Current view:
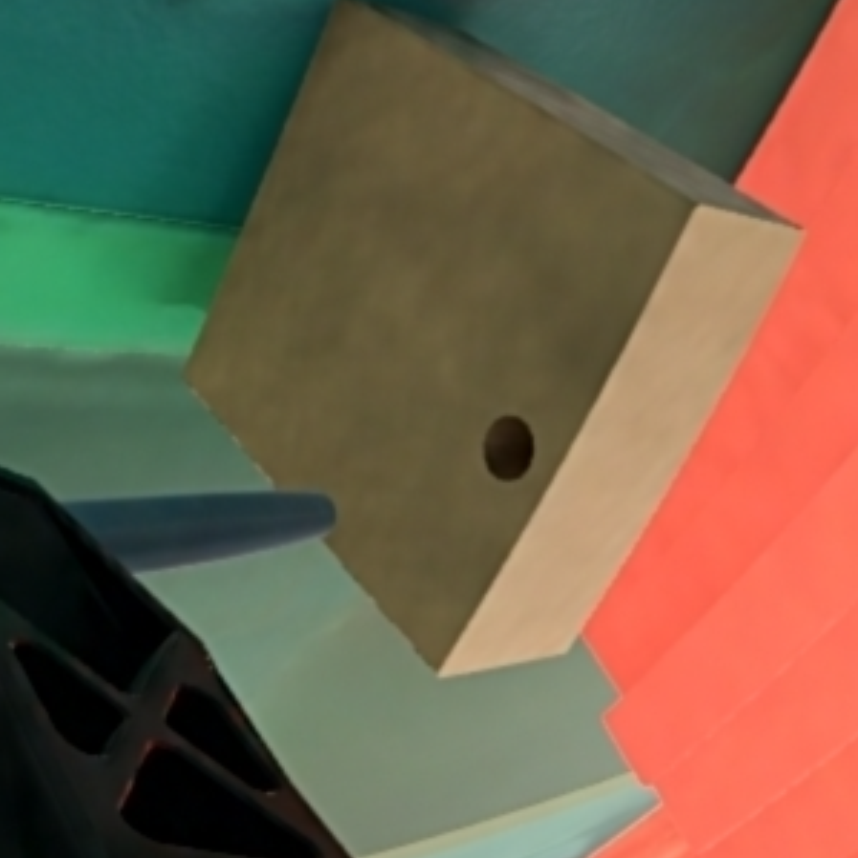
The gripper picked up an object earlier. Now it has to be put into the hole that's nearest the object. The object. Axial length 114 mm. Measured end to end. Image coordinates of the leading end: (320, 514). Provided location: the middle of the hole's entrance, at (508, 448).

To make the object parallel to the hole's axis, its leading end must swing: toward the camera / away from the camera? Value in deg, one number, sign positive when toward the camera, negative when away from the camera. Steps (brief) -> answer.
If it were straight, the object would be seen about 48° from end-on
It's seen about 29° from end-on
Its rear end leans 48 - 29 = 19° toward the camera, so its leading end points away from the camera
Final answer: +19
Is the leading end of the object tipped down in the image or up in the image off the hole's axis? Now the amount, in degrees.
Up, 2 degrees
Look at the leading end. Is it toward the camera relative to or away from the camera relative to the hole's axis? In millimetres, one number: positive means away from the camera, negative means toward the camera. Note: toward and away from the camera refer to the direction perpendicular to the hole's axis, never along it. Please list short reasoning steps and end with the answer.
Leading end at (320, 514), hole at (508, 448)
Gap along the axis ≈ 32.6 mm
Pushed straight in, it lands at (514, 504)
Its miss has a component of 5.6 px toward the camera
Scale that way ≈ 6.12 px/mm
Offset = 5.6 / 6.12 = 0.9 mm
Final answer: -0.9
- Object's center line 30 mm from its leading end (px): (154, 534)
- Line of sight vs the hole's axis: 40 degrees
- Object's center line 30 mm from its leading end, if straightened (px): (77, 518)
